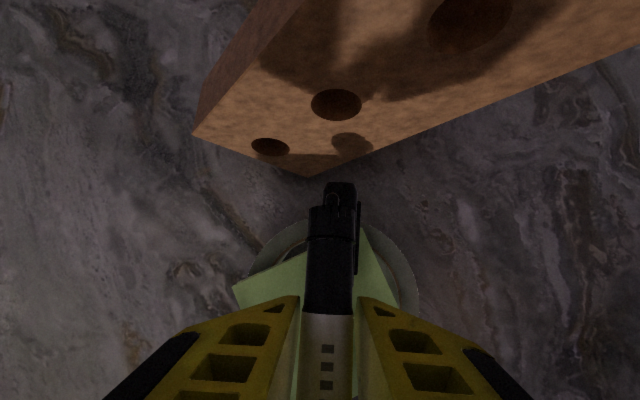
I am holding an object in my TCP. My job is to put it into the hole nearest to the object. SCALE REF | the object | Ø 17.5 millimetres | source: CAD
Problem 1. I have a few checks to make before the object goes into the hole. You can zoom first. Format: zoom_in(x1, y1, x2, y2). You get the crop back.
zoom_in(140, 20, 520, 400)
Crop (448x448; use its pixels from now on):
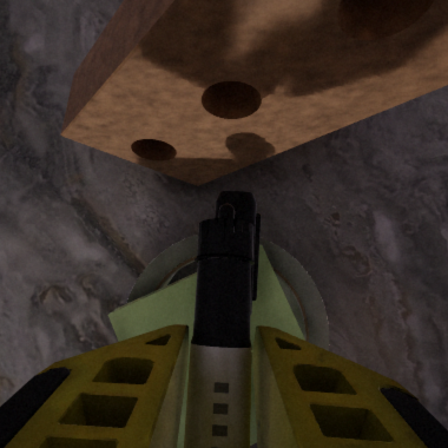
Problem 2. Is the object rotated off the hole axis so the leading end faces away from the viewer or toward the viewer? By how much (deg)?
away, 1 degree
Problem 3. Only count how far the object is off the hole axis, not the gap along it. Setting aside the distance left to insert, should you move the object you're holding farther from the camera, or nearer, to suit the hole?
Farther
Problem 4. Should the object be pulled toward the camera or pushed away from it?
pushed
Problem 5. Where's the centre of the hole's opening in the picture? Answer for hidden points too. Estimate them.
(231, 101)
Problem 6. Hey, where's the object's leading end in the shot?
(226, 204)
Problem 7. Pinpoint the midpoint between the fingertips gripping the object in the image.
(220, 340)
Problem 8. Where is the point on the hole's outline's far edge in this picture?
(230, 119)
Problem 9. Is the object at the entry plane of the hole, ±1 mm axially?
no
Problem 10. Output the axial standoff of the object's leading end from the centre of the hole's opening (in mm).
38.8 mm
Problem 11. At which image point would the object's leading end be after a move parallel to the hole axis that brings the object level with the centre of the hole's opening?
(231, 98)
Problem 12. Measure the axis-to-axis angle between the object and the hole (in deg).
1 degree
